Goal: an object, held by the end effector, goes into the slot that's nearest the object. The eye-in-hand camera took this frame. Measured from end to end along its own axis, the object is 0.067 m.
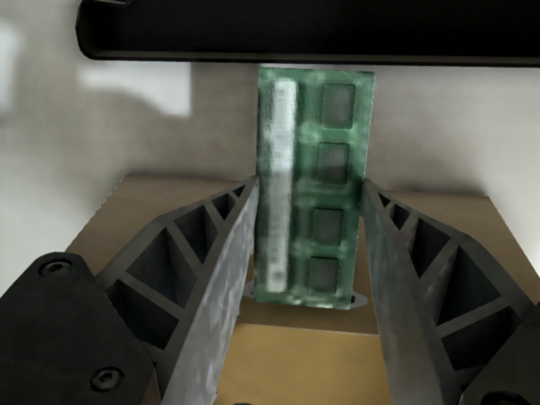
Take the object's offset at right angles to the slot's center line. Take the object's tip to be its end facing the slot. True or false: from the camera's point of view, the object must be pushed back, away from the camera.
True
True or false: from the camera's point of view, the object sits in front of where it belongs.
True
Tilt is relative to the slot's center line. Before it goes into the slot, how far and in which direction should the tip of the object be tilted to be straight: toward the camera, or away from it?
9.2° away from the camera
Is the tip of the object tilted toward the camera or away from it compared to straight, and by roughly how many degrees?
Toward the camera, 9.2°
